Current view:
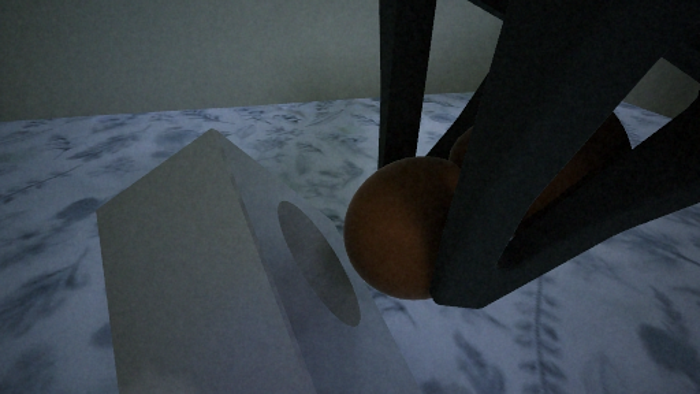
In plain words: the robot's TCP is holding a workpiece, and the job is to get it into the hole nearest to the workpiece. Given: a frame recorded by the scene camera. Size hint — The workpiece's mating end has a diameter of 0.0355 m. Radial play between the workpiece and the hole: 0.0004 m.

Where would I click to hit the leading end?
(352, 263)
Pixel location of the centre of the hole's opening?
(321, 260)
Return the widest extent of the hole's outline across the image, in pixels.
145
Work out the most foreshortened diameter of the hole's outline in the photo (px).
39
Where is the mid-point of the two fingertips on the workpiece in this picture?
(420, 249)
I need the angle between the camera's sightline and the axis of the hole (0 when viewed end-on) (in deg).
75
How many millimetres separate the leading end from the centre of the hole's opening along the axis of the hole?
6 mm
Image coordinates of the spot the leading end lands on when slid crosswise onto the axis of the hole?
(339, 249)
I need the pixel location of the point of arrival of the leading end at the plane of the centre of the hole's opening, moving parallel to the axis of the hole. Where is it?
(334, 275)
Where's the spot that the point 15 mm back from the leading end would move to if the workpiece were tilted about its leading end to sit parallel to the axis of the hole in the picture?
(400, 233)
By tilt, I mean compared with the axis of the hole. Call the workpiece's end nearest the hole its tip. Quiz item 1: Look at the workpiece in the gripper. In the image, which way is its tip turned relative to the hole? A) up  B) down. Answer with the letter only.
A
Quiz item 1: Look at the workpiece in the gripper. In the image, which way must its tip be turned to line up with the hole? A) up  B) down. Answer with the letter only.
B
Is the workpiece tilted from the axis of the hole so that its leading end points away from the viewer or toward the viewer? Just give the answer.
toward
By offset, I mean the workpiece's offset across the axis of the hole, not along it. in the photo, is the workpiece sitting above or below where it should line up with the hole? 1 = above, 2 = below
2
